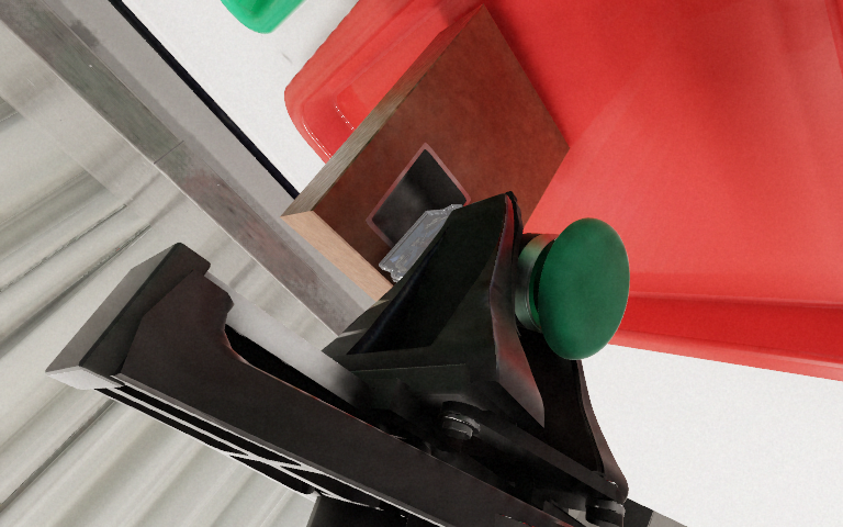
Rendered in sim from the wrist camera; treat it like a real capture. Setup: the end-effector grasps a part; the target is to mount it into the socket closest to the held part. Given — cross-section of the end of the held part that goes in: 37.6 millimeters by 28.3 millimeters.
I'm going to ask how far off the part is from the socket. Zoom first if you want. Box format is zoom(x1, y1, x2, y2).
zoom(300, 70, 630, 400)
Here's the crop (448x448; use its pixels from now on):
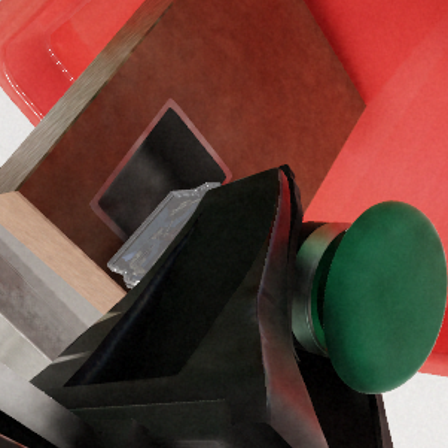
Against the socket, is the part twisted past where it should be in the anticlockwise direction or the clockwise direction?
clockwise
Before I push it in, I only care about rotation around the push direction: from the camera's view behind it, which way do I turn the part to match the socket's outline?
Counterclockwise
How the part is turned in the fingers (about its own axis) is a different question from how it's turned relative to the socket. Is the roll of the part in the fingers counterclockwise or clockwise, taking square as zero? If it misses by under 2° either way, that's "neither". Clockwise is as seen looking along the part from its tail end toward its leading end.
clockwise
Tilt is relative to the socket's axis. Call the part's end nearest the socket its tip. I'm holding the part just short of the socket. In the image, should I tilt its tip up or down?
Down
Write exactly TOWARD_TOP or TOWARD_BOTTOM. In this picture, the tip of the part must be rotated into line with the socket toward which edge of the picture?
TOWARD_BOTTOM
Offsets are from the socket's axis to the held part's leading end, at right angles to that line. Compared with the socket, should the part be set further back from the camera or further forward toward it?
Further back
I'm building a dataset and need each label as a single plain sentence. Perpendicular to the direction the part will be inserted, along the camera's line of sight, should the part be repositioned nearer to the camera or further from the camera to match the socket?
It should be repositioned further from the camera.
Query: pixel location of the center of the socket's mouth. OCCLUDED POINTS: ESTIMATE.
[167, 188]
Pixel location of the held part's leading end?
[166, 261]
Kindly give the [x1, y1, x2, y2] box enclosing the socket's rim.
[95, 105, 227, 272]
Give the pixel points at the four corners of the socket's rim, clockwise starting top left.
[170, 105], [227, 176], [163, 272], [95, 203]
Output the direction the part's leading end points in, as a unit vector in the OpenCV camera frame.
[-0.60, -0.10, 0.79]
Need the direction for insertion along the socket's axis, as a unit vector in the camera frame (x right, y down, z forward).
[-0.59, -0.02, 0.81]
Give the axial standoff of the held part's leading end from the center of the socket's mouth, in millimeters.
1.6 mm
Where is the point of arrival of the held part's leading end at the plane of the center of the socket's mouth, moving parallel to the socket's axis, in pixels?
[163, 261]
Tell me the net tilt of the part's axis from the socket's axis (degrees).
4°
